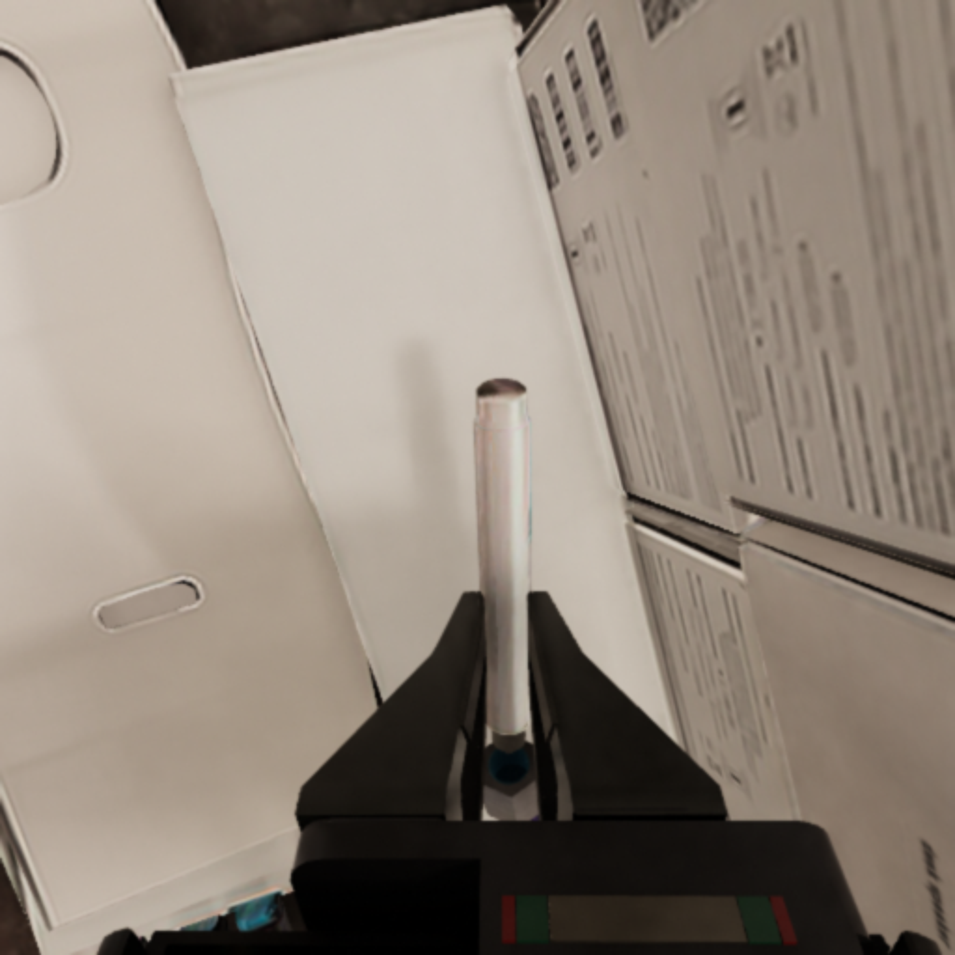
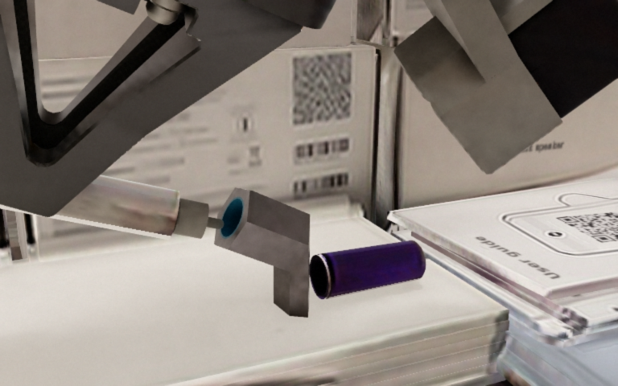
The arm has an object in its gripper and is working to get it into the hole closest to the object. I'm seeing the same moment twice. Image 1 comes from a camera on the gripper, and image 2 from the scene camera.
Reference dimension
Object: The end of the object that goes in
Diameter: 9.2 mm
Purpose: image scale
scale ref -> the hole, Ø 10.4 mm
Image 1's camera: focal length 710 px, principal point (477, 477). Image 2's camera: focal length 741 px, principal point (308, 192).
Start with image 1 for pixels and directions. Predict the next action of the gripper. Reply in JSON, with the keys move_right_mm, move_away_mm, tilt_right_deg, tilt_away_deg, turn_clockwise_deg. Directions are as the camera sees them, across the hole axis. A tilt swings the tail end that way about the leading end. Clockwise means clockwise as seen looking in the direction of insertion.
{"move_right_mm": -0.6, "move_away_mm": -3.0, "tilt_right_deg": -7, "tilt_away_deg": -13, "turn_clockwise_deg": 0}
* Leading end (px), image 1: (509, 752)
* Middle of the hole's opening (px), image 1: (508, 763)
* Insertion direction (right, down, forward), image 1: [0.12, 0.75, 0.65]
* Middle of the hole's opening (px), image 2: (231, 217)
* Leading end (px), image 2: (223, 225)
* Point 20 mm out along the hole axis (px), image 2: (162, 191)
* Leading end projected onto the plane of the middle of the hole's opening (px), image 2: (225, 225)
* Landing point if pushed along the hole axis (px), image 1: (509, 753)
